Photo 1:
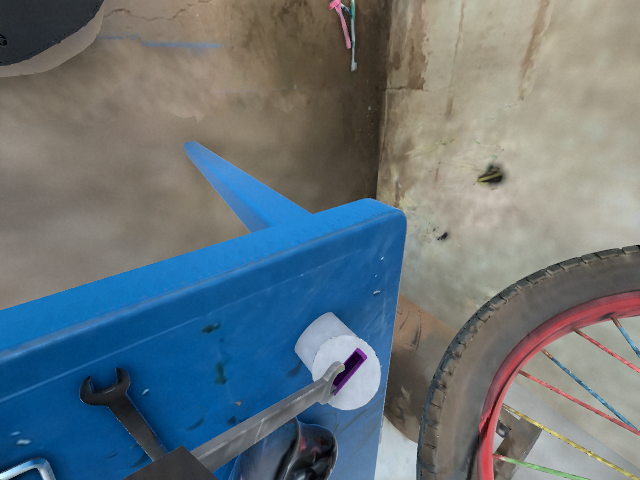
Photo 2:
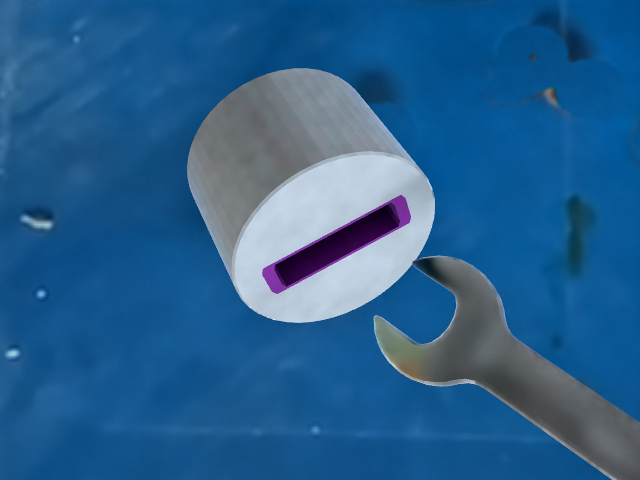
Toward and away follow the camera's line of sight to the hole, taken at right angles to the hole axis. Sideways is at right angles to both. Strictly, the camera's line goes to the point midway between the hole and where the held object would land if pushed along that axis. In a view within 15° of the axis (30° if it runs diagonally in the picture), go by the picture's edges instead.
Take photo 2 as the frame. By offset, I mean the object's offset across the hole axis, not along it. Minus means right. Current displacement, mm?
-5.5 mm
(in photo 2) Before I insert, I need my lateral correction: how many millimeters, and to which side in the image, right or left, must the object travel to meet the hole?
5.5 mm, left
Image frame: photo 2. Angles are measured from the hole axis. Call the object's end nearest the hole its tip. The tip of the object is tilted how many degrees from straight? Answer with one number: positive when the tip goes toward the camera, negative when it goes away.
+16°
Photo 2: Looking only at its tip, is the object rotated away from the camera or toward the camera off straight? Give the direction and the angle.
Toward the camera, 16°
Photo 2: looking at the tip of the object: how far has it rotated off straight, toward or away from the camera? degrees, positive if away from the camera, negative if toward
-16°
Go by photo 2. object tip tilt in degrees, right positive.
-21
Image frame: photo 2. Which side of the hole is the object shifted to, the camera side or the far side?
The far side, 3.3 mm.
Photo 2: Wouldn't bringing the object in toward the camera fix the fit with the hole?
Yes
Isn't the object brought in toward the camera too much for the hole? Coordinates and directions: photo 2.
No
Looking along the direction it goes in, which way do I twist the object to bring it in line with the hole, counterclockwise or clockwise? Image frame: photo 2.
Twist it 18° clockwise.
